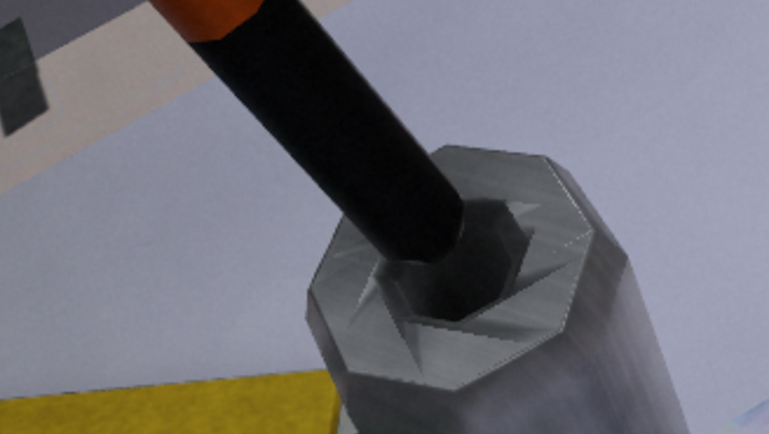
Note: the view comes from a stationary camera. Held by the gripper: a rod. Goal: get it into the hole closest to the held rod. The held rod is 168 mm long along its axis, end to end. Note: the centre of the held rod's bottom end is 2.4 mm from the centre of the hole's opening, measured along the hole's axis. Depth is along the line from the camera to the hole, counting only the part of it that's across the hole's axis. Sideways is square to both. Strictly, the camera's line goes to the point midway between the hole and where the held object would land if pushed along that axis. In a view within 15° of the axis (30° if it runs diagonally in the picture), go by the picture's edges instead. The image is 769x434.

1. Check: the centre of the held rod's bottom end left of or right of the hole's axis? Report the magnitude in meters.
Left, 0.0002 m
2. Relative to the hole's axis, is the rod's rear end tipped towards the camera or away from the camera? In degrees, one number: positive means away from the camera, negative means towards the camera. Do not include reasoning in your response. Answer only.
7
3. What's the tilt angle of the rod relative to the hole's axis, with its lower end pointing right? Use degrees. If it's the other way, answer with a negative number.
11
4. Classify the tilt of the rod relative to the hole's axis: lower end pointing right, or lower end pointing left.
Right
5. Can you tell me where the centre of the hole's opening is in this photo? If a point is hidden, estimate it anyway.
(449, 258)
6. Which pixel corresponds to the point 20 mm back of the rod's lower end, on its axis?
(291, 74)
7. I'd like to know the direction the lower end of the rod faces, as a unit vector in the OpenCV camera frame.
[0.48, 0.68, 0.55]
